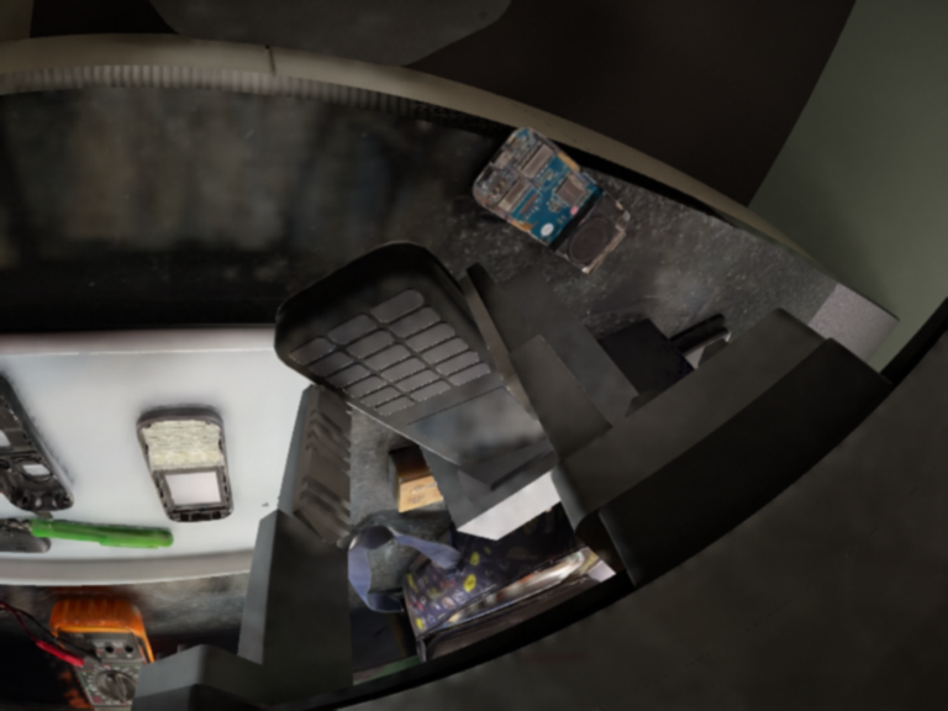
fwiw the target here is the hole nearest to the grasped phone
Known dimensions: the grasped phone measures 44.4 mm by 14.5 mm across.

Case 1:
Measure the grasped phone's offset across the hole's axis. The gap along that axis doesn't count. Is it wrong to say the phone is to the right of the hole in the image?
No

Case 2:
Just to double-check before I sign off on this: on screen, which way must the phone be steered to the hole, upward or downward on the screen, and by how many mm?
Downward, 7.0 mm

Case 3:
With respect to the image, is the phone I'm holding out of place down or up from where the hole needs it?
up

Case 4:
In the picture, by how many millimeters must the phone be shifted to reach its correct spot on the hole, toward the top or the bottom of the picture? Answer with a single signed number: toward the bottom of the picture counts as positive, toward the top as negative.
+7.0 mm

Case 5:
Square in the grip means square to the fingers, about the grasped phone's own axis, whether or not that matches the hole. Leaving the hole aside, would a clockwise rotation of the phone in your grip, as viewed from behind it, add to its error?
Yes

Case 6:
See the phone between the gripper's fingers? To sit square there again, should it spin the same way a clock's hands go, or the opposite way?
It should spin the opposite way to a clock's hands, by 14°.

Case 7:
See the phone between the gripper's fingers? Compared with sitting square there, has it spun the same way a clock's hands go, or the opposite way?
It has spun the same way as a clock's hands, by 14°.

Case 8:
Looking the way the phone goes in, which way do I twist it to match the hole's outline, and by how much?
Counterclockwise, 16°

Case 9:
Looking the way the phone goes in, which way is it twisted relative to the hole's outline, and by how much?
Clockwise, 16°
